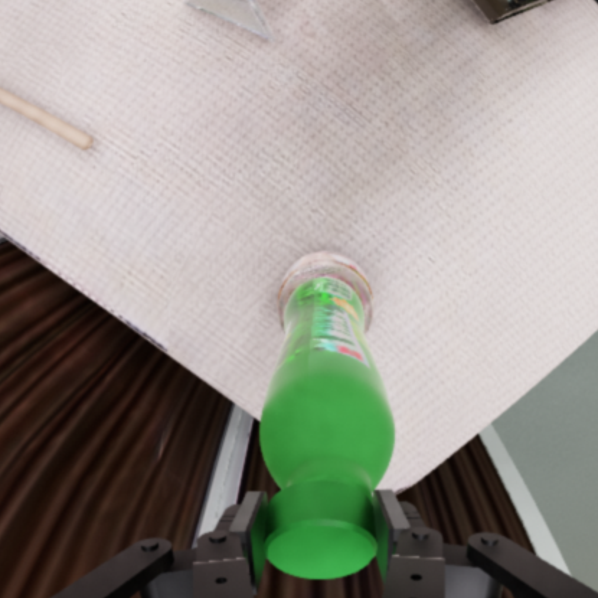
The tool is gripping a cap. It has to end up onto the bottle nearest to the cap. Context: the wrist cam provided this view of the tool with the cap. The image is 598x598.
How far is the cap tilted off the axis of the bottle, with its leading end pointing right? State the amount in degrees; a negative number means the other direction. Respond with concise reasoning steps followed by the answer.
Leading end at (320, 514)
10 mm back along its center line: (320, 537)
If it were straight, that would be at (320, 534)
The difference has a component of 0.0 px left
At about 2.8 px/mm, that's 0.0 / 2.8 = 0.0 mm
Its rear end leans asin(0.0 / 10) = 0° that way
=> 0
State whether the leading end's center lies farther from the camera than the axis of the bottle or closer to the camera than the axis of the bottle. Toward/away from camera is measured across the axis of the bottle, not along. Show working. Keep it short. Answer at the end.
Leading end at (320, 514), bottle at (329, 511)
Gap along the axis ≈ 4.5 mm
Pushed straight on, it lands at (320, 506)
Its miss has a component of 5.1 px closer to the camera
Scale that way ≈ 1.87 px/mm
Offset = 5.1 / 1.87 = 2.7 mm
=> Closer
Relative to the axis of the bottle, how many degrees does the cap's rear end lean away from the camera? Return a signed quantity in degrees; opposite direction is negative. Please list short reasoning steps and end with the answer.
Leading end at (320, 514)
10 mm back along its center line: (320, 537)
If it were straight, that would be at (320, 534)
The difference has a component of 3.1 px farther from the camera
At about 1.87 px/mm, that's 3.1 / 1.87 = 1.7 mm
Its rear end leans asin(1.7 / 10) = 10° that way, so its leading end points closer to the camera
=> 10
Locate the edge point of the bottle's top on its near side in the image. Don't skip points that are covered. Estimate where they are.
(329, 478)
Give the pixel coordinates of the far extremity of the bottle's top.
(330, 540)
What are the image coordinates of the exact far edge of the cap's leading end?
(321, 543)
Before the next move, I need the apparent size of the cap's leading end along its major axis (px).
107 px
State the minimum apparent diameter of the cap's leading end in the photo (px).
63 px
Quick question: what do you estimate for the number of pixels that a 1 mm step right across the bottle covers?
2.6
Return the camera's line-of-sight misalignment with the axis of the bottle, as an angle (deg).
44°
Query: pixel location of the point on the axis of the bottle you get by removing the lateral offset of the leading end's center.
(330, 519)
